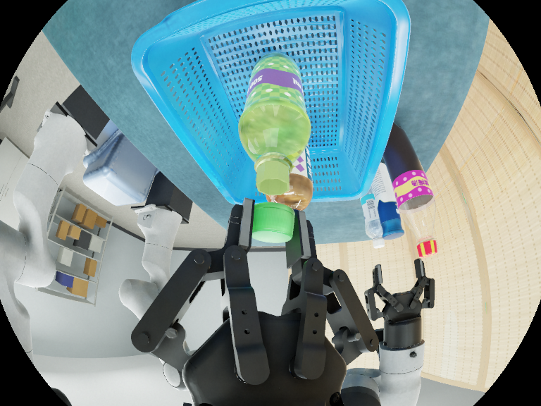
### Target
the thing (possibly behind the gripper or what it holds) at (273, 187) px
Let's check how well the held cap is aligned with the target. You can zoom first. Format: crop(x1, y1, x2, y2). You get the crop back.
crop(220, 140, 330, 250)
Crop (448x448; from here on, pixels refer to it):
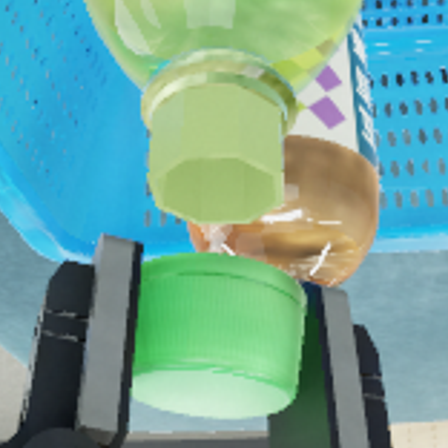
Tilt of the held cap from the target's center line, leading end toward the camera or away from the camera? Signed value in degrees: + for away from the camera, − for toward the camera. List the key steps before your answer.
If it were straight, the held cap would be seen about 65° from end-on
It's seen about 66° from end-on
Its rear end leans 66 - 65 = 1° away from the camera, so its leading end points toward the camera
So: -1
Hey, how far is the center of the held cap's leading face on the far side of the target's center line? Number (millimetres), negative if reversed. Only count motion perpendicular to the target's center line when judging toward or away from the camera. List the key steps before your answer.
Leading end at (215, 292), target at (217, 191)
Gap along the axis ≈ 18.6 mm
Pushed straight on, it lands at (218, 199)
Its miss has a component of 7.4 px away from the camera
Scale that way ≈ 2.94 px/mm
Offset = 7.4 / 2.94 = 2.5 mm
So: 2.5
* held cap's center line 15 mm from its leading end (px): (207, 375)
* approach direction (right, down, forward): [0.04, -0.88, 0.46]
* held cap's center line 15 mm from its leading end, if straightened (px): (213, 375)
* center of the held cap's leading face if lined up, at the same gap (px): (213, 286)
